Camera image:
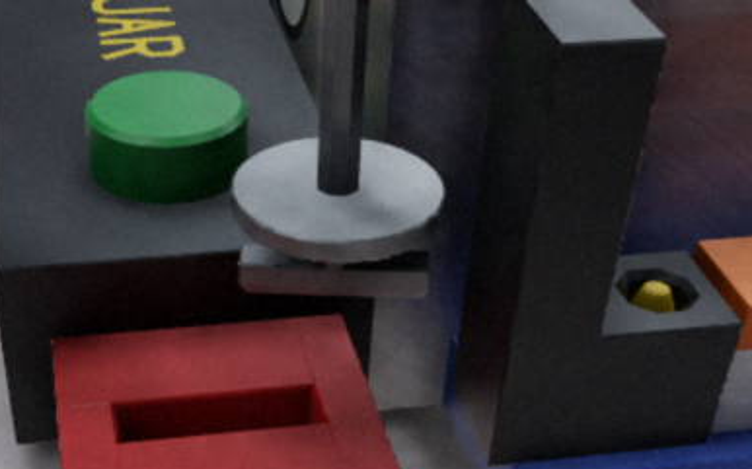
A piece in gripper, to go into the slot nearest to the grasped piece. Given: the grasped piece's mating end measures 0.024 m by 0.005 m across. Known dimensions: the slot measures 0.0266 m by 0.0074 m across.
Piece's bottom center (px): (333, 290)
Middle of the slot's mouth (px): (218, 412)
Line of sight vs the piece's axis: 56.8°
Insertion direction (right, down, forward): [-0.01, 0.75, 0.66]
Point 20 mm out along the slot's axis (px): (216, 283)
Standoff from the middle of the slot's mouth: 14.5 mm
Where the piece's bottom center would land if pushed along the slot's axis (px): (327, 379)

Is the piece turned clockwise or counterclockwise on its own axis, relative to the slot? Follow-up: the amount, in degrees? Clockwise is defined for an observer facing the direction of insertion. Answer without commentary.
Clockwise, 13.0°

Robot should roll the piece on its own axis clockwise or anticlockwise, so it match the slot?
anticlockwise

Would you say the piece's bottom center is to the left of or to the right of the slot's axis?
Right

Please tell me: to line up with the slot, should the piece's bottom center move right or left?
Left

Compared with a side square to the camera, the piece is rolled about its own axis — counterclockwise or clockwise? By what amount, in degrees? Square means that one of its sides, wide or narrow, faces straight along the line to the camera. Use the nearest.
Counterclockwise, 0.4°

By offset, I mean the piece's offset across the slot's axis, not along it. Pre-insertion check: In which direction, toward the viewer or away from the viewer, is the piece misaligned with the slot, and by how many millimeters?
Away from the viewer, 7.6 mm

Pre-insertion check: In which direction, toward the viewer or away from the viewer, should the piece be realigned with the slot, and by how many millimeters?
Toward the viewer, 7.6 mm
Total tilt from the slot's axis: 0.5°
